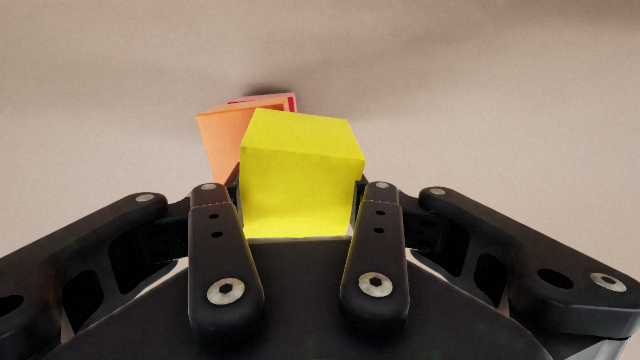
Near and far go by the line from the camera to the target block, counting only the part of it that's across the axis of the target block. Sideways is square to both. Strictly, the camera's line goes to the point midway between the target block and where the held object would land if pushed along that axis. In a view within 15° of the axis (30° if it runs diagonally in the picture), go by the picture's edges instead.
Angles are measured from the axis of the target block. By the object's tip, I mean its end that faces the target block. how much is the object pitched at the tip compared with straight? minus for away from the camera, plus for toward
+9°
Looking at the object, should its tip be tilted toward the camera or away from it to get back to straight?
away
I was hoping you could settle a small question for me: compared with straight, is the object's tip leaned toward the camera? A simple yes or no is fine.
Yes
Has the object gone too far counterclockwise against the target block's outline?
No
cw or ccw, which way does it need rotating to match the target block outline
ccw
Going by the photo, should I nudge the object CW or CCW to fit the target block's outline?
Nudge it 15° CCW.
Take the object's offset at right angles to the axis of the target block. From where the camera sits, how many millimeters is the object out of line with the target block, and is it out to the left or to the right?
26.8 mm, to the right
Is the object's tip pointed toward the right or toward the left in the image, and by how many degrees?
Toward the left, 4°
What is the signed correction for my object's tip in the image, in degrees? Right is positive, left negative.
4°
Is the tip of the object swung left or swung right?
It's swung left.
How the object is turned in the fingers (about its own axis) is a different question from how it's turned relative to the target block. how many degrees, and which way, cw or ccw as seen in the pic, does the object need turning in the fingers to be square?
7° ccw
